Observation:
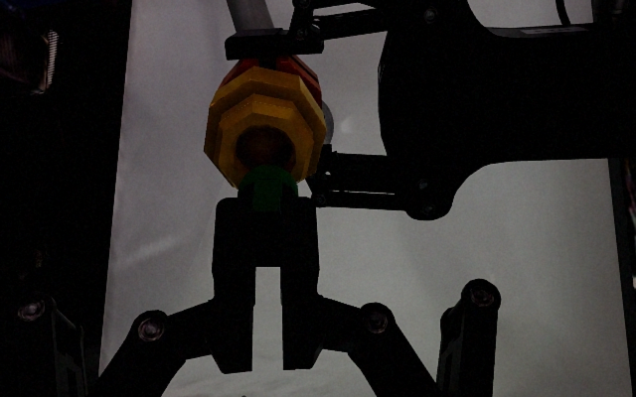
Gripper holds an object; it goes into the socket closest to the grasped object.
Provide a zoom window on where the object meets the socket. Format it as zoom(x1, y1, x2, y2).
zoom(190, 110, 350, 270)
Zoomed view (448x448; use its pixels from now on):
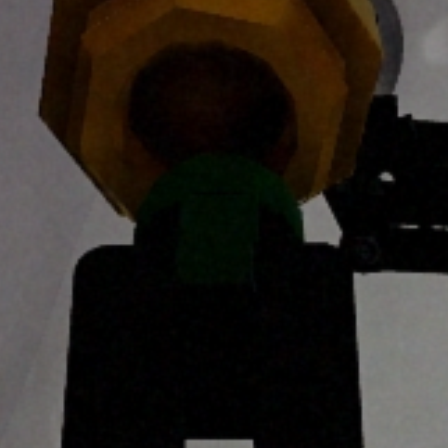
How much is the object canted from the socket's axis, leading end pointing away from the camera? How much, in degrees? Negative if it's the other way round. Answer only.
0
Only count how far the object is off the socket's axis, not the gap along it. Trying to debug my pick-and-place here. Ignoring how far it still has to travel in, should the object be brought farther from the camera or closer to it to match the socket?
Closer
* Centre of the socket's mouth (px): [205, 128]
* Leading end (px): [220, 218]
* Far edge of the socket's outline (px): [199, 206]
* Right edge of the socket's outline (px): [292, 136]
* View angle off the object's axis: 26°
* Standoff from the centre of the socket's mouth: 8 mm
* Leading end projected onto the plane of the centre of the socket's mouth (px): [223, 185]
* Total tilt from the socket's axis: 1°
